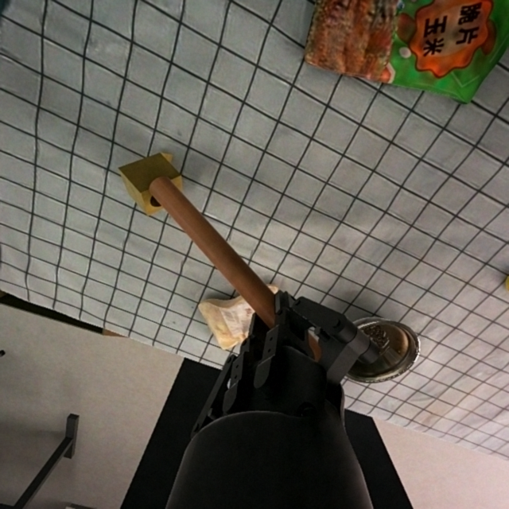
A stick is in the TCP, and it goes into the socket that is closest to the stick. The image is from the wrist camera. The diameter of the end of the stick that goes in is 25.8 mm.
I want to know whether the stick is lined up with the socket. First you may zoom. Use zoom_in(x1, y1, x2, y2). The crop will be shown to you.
zoom_in(110, 120, 220, 230)
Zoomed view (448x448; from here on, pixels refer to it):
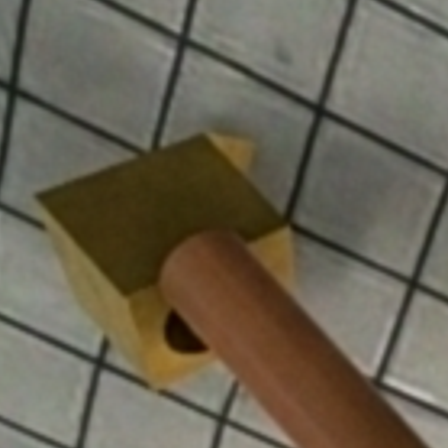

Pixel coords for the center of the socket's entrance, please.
(208, 317)

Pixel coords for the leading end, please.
(203, 267)

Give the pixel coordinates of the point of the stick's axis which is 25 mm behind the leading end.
(259, 331)

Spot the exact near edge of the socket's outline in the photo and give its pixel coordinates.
(185, 294)

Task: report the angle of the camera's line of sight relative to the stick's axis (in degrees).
53

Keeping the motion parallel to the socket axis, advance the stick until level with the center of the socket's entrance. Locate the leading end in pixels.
(203, 268)

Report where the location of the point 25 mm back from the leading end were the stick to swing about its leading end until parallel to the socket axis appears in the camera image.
(260, 330)

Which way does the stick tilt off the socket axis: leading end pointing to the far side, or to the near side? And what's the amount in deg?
0°

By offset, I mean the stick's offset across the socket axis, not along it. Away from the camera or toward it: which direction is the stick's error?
Toward the camera.

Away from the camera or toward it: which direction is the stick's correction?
Away from the camera.

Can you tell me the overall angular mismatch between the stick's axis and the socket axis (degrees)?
0
